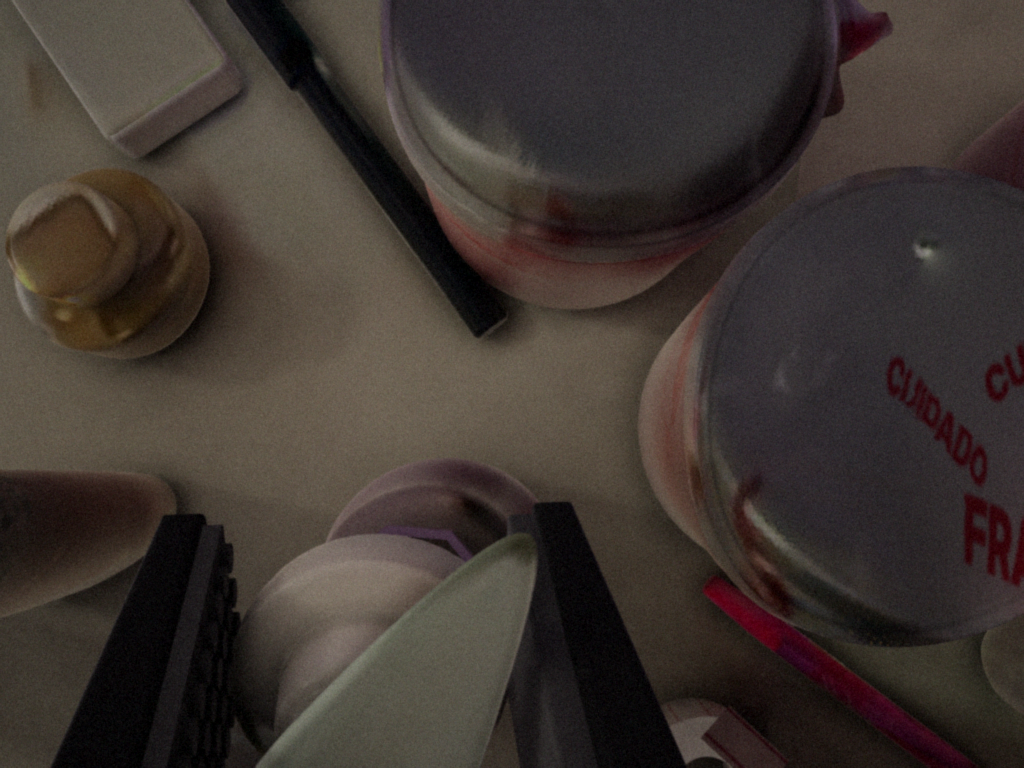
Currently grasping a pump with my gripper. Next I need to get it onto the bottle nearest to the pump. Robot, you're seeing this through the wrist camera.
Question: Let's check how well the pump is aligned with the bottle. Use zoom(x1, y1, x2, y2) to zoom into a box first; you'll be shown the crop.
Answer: zoom(160, 398, 530, 768)
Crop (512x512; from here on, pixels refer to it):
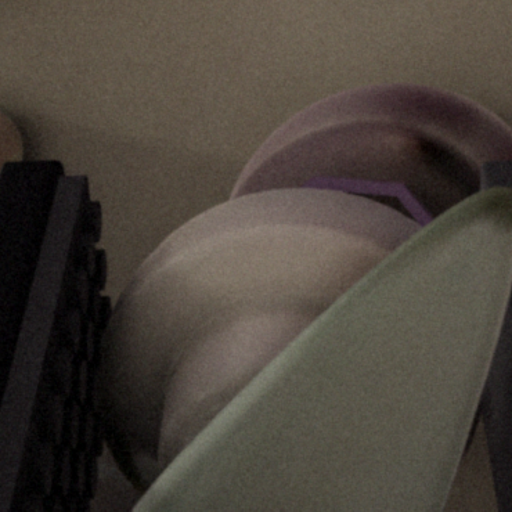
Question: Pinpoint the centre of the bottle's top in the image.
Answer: [347, 292]
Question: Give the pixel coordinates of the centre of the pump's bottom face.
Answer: [303, 347]
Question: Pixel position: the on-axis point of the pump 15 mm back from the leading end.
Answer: [294, 459]
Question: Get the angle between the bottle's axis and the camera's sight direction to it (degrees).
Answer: 10
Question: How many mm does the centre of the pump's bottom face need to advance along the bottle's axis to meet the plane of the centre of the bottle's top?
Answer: Unclear when looking along the axis: roughly 23 to 40 mm. A look from the side would settle it.
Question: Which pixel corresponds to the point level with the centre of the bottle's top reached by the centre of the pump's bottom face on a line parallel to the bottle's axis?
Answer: [346, 290]
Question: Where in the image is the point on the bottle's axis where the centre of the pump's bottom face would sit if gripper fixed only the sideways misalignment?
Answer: [305, 349]
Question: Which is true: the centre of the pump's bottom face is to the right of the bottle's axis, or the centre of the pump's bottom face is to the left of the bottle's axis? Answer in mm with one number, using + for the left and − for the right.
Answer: 0
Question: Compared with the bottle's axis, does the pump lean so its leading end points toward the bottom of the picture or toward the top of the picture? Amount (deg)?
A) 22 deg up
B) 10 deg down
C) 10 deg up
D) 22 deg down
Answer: A
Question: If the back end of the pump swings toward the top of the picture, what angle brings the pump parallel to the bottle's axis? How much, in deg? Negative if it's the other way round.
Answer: 22
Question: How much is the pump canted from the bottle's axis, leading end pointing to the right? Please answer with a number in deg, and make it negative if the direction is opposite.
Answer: -5
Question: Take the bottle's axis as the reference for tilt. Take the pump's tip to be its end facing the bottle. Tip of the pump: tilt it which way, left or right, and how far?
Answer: 5° to the right
